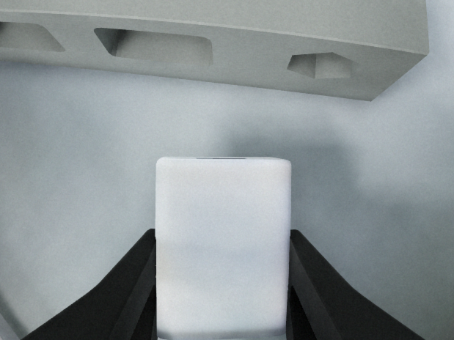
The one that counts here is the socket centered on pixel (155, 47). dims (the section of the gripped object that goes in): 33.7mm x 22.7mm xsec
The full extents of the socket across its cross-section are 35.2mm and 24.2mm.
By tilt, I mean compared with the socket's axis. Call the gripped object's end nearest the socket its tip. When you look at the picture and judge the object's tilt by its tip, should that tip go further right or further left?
The tip should go further right.
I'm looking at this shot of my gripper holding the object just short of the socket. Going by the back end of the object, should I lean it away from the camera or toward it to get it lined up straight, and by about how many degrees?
Toward the camera, 9°
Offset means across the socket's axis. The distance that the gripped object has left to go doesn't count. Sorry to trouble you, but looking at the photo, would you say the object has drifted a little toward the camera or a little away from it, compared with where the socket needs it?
toward
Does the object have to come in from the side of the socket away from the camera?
No
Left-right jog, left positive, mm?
23.0 mm
